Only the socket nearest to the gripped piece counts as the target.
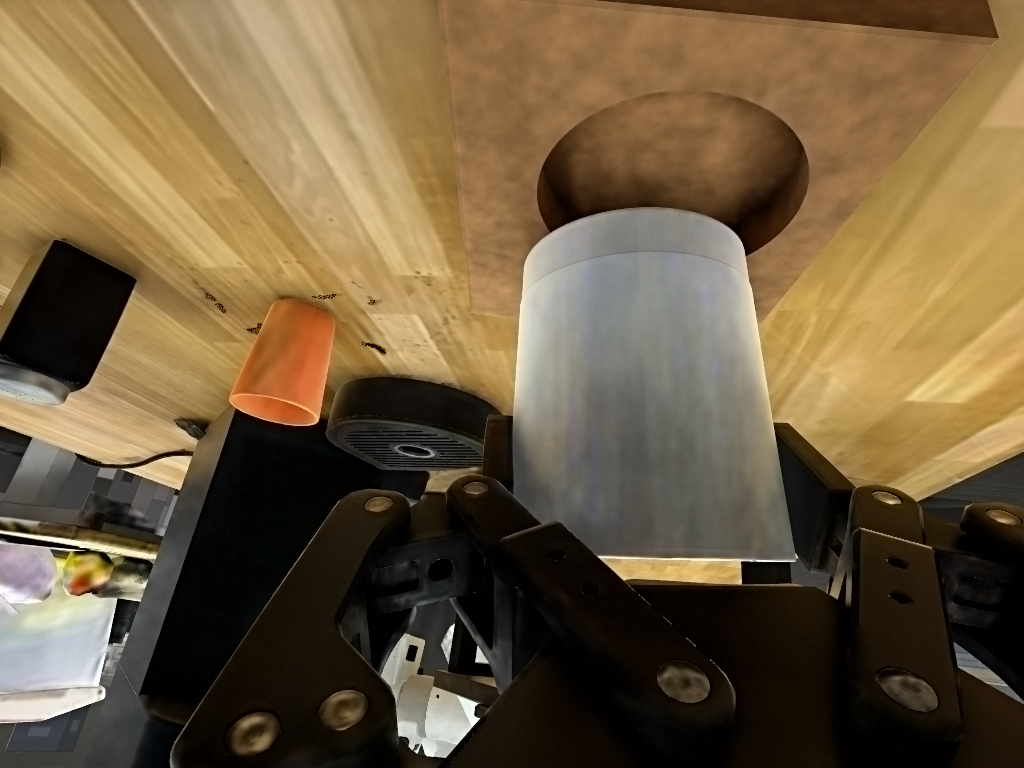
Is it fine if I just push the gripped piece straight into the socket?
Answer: No. Tilt the gripped piece's back end 5 deg to the left and 7 deg nearer to the camera, pivoting on its leading end. Move the gripped piece 8.8 mm to the right and 21.8 mm nearer to the camera. Then slide it straight in.
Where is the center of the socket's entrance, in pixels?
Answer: (664,202)
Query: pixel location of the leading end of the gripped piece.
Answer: (630,266)
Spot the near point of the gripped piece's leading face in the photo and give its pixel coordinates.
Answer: (630,205)
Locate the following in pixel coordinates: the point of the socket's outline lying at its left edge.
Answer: (538,205)
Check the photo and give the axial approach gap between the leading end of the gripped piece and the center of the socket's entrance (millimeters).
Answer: 5.2 mm
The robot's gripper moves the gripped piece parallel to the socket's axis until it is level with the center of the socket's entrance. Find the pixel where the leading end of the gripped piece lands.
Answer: (630,252)
